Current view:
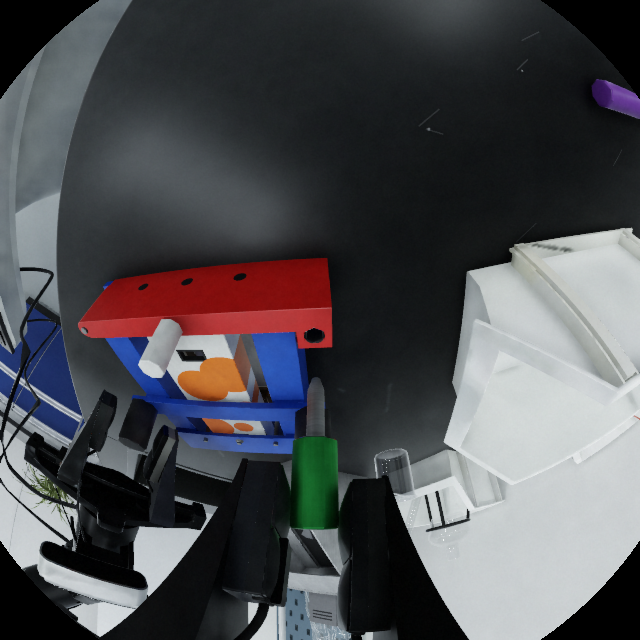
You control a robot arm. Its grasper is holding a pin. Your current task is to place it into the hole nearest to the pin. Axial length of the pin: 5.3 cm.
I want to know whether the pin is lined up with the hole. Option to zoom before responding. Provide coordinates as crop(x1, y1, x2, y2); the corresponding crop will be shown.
crop(220, 250, 400, 430)
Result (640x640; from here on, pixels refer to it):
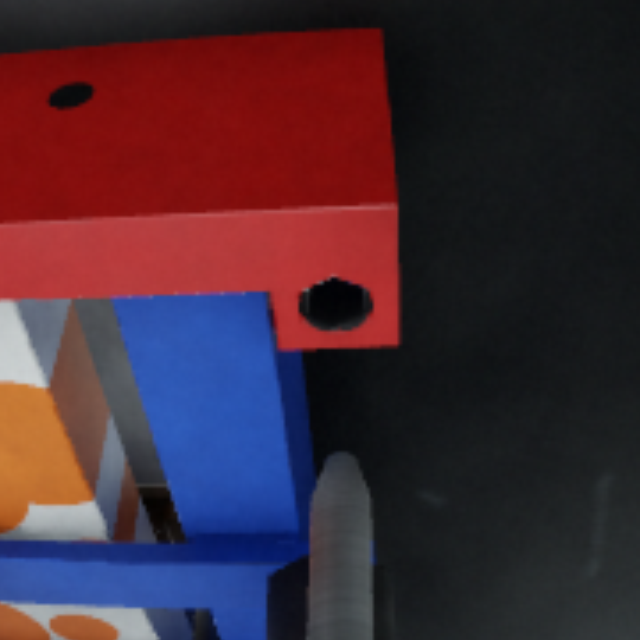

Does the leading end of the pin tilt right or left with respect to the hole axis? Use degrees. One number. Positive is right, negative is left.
+1

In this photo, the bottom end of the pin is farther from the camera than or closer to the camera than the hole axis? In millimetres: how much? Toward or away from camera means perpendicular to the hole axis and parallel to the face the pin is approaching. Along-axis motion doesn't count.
4.6 mm closer

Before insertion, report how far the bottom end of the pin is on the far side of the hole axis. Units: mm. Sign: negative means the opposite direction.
-4.6

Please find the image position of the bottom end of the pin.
(341, 457)

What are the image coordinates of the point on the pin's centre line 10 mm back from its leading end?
(340, 544)

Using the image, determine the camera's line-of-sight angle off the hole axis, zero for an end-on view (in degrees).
45

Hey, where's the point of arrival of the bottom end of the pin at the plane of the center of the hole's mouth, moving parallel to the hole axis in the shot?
(339, 280)

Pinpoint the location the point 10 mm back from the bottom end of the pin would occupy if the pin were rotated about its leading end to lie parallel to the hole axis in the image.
(343, 539)
